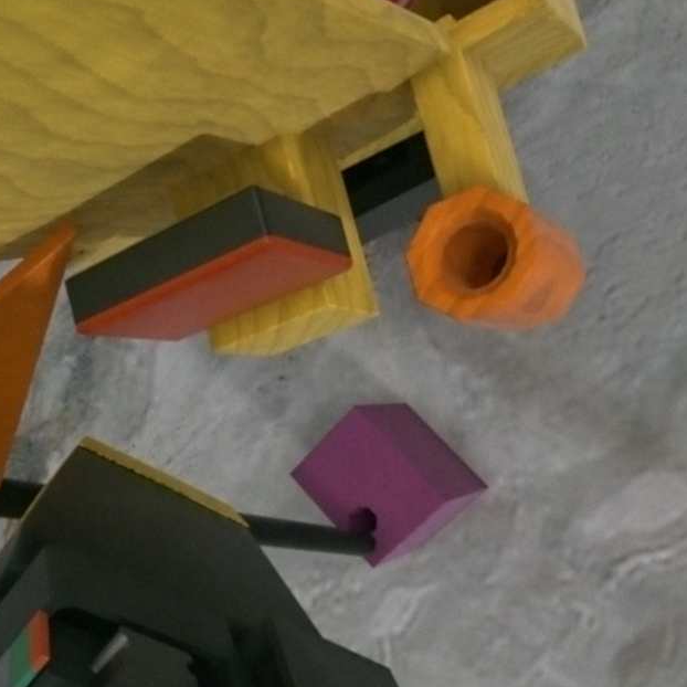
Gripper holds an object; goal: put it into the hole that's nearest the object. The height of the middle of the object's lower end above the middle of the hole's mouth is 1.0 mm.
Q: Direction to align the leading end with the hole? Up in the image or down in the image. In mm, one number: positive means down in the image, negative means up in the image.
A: -7.2
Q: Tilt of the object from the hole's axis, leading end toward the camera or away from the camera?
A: Toward
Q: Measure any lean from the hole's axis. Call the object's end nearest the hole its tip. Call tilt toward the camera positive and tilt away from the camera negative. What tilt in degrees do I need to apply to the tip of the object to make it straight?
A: -4°
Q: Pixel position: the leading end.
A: (367, 544)
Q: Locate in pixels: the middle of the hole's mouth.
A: (362, 521)
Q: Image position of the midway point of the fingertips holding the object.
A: (66, 501)
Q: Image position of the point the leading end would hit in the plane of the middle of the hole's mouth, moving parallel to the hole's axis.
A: (368, 544)
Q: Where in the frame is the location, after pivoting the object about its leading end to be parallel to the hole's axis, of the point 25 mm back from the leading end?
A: (335, 556)
